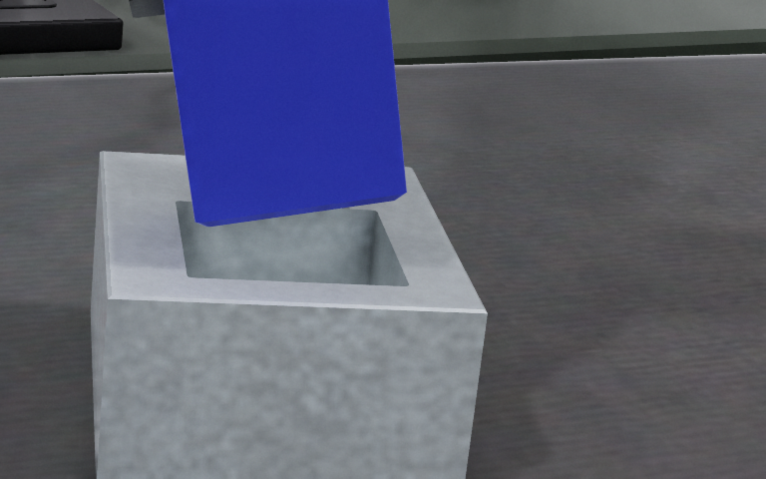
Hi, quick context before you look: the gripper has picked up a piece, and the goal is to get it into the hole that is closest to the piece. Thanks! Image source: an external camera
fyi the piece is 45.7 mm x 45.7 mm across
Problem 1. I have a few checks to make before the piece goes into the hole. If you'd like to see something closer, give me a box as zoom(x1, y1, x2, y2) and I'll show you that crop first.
zoom(100, 0, 560, 460)
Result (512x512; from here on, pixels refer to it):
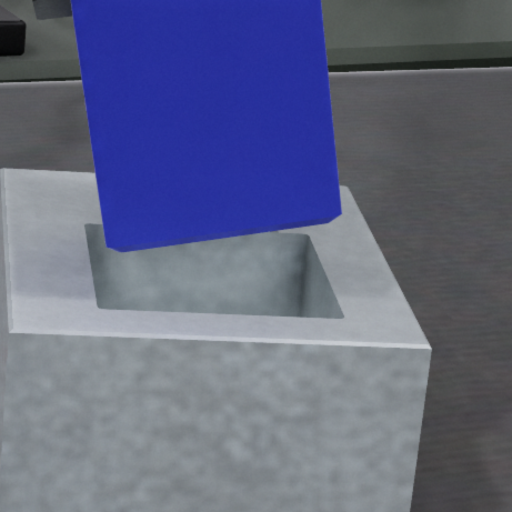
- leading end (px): [214, 202]
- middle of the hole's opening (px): [209, 269]
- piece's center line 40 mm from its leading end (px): [191, 9]
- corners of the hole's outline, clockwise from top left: [84, 223], [308, 234], [345, 319], [97, 308]
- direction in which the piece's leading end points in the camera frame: [0.10, 0.92, 0.37]
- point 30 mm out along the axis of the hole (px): [222, 127]
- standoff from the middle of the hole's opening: 1.35 cm
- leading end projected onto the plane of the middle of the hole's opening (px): [208, 264]
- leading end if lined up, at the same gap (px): [215, 206]
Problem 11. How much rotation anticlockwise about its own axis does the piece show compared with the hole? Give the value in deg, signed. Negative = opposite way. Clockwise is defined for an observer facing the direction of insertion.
-1
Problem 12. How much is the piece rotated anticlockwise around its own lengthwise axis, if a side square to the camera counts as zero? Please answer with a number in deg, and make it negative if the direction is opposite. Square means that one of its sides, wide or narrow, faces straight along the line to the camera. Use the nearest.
3
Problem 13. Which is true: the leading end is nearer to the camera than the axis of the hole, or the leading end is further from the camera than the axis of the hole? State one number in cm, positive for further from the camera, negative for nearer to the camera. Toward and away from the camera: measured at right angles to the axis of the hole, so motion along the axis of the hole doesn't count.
0.25
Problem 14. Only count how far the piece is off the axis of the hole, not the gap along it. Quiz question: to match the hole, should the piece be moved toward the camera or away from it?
Toward it
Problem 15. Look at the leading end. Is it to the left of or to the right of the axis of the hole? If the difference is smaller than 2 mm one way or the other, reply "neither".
neither
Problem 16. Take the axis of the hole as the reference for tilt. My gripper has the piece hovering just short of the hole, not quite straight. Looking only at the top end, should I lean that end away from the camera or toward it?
Away from the camera.
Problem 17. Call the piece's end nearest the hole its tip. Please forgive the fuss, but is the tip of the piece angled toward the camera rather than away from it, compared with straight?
No
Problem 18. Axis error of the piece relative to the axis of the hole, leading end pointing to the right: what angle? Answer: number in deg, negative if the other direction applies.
12
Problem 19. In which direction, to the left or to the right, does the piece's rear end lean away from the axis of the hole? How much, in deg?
left, 12 degrees
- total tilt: 12 degrees
